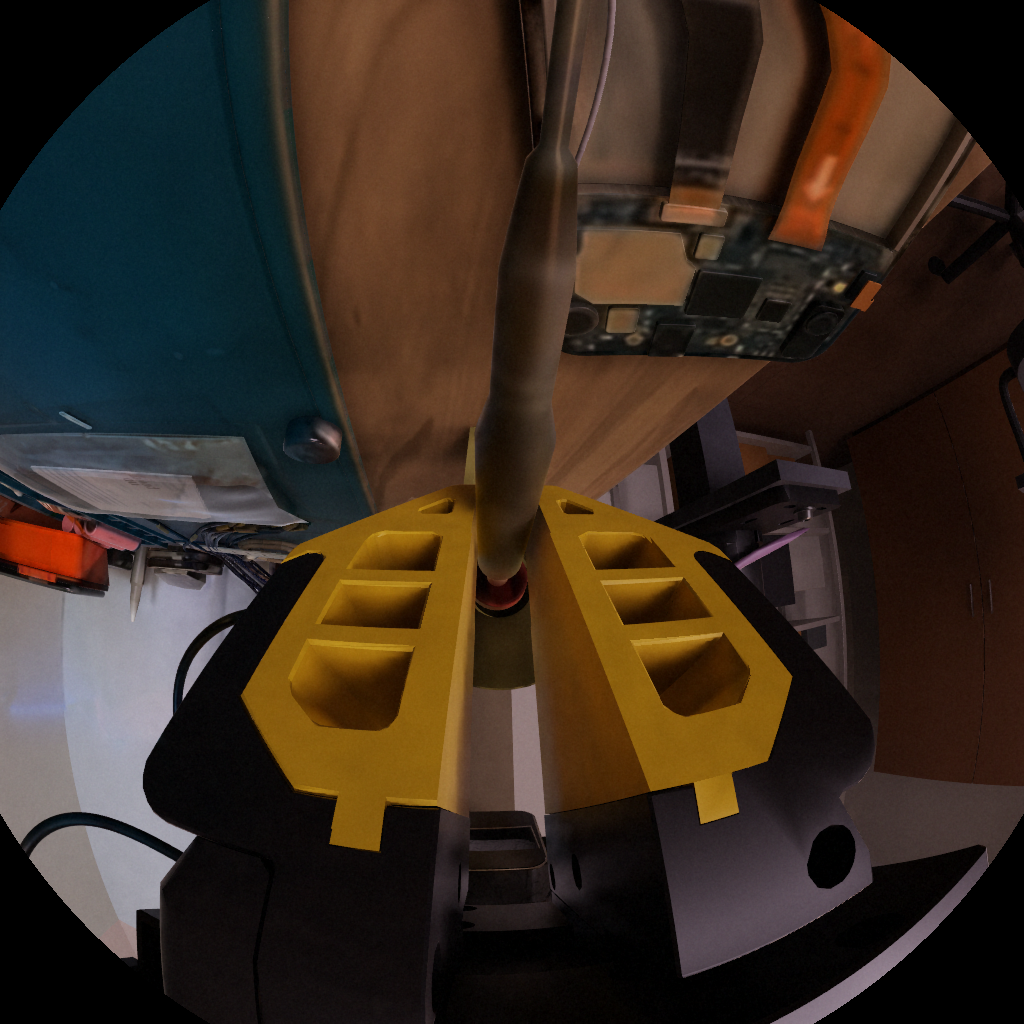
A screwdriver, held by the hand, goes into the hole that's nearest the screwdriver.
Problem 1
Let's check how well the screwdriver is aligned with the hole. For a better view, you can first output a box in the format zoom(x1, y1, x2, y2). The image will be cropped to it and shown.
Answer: zoom(420, 490, 600, 670)
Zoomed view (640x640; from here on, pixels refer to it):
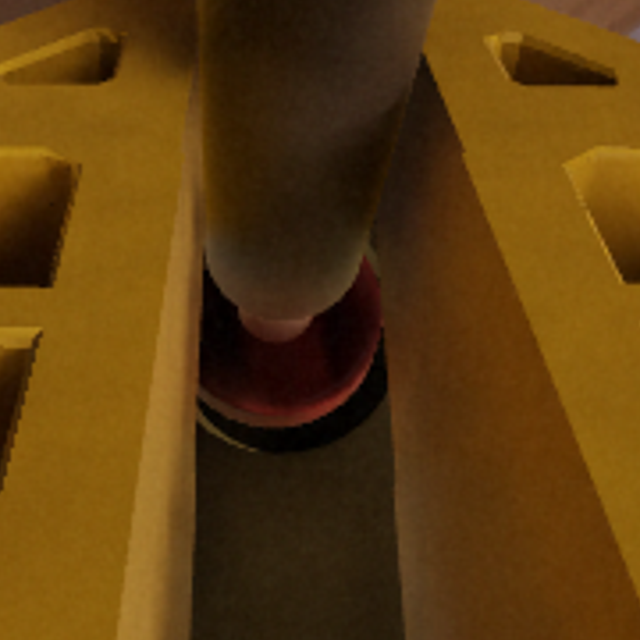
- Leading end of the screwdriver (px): [273, 329]
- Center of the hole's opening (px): [280, 330]
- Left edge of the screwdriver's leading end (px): [169, 326]
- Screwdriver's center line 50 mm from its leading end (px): [308, 48]
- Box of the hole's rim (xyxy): [157, 210, 404, 453]
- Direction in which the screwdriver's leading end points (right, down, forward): [-0.07, 0.43, 0.90]
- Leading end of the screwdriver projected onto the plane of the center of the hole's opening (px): [276, 334]

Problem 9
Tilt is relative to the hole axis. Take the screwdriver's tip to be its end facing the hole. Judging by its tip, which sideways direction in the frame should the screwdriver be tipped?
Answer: Right

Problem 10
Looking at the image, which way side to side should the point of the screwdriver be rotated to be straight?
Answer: Right

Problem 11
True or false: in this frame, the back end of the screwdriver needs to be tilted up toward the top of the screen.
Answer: False

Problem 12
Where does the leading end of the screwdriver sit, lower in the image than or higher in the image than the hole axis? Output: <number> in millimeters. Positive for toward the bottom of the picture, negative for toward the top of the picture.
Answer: 0.3
